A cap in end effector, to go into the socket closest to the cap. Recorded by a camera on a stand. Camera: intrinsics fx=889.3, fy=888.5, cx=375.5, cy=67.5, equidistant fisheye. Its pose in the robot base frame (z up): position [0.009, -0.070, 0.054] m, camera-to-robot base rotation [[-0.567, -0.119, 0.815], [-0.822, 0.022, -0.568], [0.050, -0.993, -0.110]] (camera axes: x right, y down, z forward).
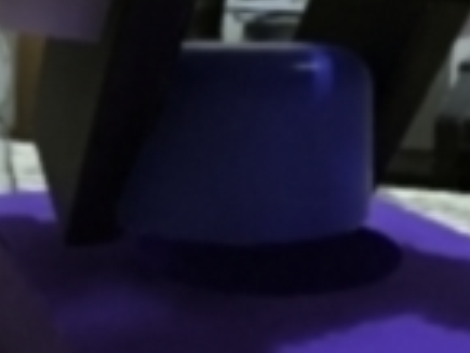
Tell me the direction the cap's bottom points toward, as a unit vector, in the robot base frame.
[-0.06, 0.01, -1.00]

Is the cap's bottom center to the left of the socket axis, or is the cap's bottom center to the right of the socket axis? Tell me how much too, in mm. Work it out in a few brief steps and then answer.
Bottom at (241,212), socket at (268,247)
Gap along the axis ≈ 4.6 mm
Pushed straight in, it lands at (240,248)
Its miss has a component of 28.4 px to the left
Scale that way ≈ 8.21 px/mm
Offset = 28.4 / 8.21 = 3.5 mm
Answer: Left, 3.5 mm

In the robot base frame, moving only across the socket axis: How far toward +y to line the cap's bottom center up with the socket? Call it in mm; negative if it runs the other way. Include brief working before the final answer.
Move to the right ≈ 3.5 mm, along [-0.46, -0.89, 0.00]
Move further from the camera ≈ 0.6 mm, along [0.89, -0.46, 0.00]
y: 3.5 × -0.89 + 0.6 × -0.46 = -3.4 mm
Answer: -3.4

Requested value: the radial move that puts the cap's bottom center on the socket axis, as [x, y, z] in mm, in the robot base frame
[-1.0, -3.4, 0.0]

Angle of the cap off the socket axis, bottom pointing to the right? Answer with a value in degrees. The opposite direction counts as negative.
+1

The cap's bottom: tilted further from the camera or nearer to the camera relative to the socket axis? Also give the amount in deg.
Nearer, 3 degrees

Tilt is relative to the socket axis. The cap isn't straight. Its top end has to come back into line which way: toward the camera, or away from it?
toward

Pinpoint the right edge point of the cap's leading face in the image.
(370,212)

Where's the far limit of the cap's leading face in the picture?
(243,187)

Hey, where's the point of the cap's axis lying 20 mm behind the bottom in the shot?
(242,45)

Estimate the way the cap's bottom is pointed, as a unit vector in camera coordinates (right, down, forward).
[-0.02, 1.00, 0.06]

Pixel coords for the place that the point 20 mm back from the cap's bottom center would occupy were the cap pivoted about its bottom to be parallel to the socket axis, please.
(245,46)
